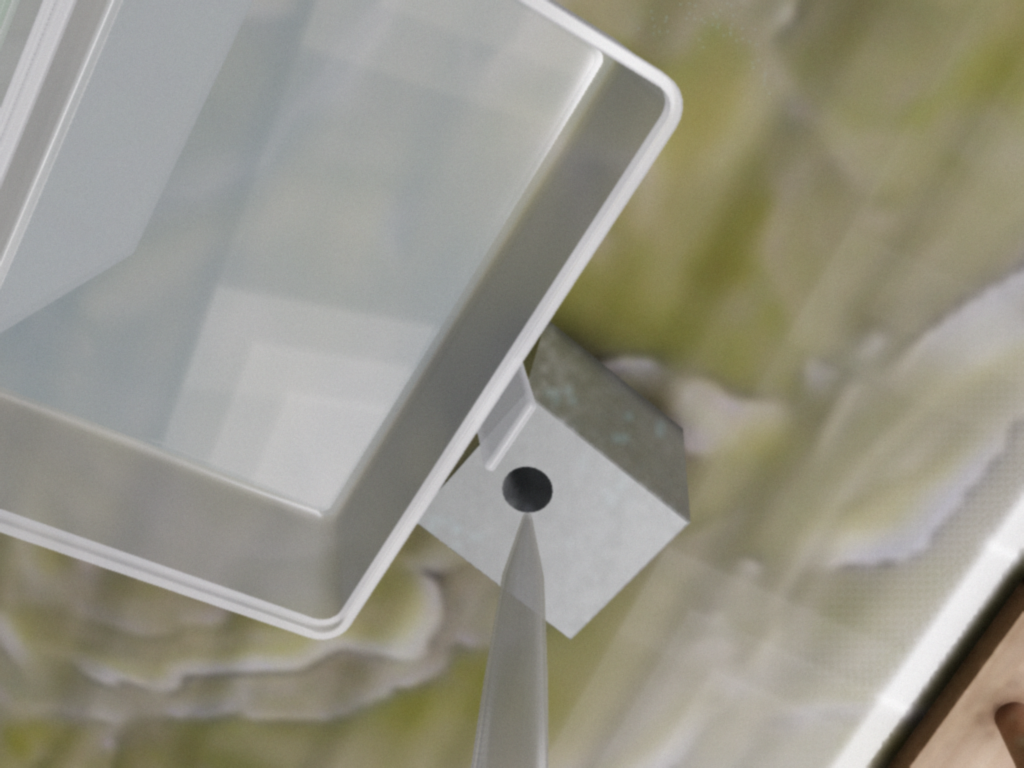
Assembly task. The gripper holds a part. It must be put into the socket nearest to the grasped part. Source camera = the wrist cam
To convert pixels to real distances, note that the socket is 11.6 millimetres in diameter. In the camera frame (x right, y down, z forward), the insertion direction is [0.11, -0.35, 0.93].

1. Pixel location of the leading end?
(527, 516)

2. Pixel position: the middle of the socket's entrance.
(527, 489)

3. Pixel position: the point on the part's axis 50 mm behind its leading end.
(520, 610)

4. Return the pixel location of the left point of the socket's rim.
(502, 484)

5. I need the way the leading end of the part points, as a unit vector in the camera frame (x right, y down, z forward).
[0.04, -0.23, 0.97]

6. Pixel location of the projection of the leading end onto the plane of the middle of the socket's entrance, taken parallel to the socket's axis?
(527, 513)

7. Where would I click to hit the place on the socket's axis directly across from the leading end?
(526, 492)

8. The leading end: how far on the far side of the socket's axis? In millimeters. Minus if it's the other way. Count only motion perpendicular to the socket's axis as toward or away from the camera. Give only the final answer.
6.0

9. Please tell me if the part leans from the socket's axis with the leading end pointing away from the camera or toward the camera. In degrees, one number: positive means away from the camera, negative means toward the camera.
8

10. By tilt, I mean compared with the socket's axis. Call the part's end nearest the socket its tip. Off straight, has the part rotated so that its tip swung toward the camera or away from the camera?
Away from the camera

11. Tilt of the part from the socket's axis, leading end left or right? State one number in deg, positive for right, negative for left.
-3

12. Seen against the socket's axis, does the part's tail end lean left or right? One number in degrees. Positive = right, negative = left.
3

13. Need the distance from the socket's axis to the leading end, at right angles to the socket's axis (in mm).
6.1 mm
